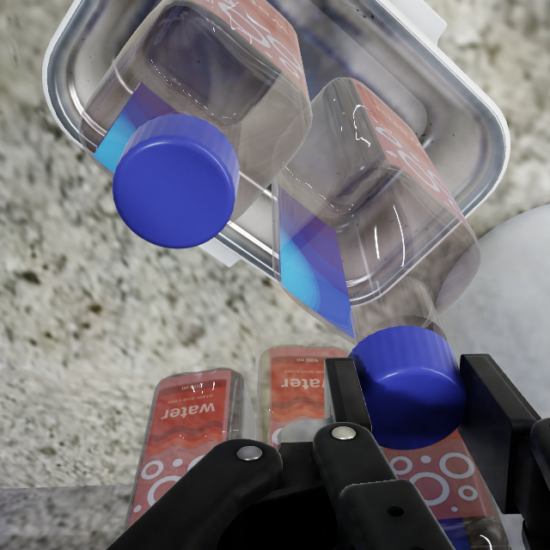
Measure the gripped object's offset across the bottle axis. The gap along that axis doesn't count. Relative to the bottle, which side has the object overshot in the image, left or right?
Left
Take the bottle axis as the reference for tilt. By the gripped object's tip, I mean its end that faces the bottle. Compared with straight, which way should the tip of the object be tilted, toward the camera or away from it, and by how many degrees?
Away from the camera, 2°
